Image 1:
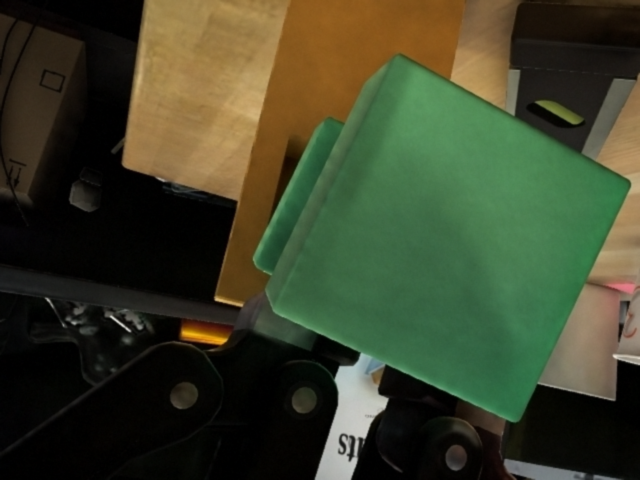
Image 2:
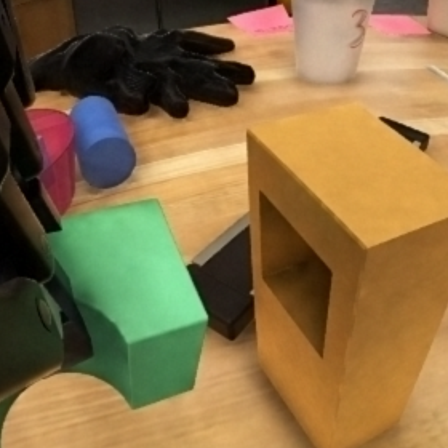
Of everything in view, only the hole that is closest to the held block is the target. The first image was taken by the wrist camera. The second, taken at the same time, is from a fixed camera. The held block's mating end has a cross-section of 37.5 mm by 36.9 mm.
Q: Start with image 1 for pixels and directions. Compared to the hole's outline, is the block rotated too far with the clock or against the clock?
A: with

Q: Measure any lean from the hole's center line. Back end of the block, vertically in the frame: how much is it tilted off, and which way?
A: 10°, down

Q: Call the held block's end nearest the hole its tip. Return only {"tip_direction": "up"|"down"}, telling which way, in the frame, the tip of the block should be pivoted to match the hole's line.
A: {"tip_direction": "down"}

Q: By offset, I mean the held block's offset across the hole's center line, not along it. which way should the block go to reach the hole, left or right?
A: right

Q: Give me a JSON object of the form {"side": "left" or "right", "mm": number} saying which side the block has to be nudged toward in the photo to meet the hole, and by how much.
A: {"side": "right", "mm": 3.4}

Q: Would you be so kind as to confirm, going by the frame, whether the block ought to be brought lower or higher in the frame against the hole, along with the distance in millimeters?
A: Higher, 11.0 mm

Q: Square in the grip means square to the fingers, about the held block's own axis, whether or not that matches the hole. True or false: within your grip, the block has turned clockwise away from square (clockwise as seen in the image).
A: True

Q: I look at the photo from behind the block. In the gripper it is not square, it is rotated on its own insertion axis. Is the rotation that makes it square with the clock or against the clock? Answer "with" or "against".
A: against
